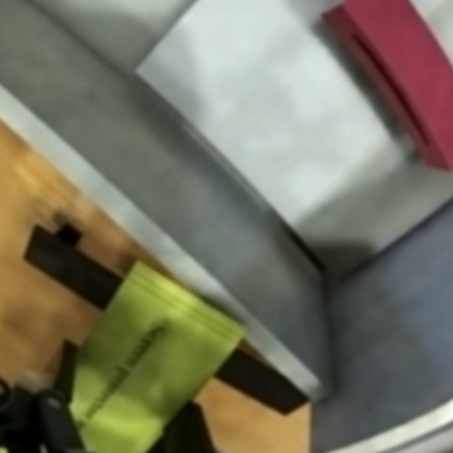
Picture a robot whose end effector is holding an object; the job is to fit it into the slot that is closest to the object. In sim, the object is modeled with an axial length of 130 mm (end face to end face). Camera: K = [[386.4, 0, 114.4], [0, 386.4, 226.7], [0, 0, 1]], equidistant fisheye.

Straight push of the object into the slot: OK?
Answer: Not yet. Tilt the object's tail end 12 deg up in the image, pivoting on its leading end. Then guide it straight in.
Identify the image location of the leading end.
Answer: (196, 296)
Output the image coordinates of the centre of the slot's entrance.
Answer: (396, 91)
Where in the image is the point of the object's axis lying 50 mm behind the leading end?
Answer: (128, 385)
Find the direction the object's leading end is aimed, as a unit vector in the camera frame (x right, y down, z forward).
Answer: [0.55, -0.83, -0.14]
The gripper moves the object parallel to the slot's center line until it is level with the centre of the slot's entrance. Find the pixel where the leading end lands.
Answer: (395, 89)
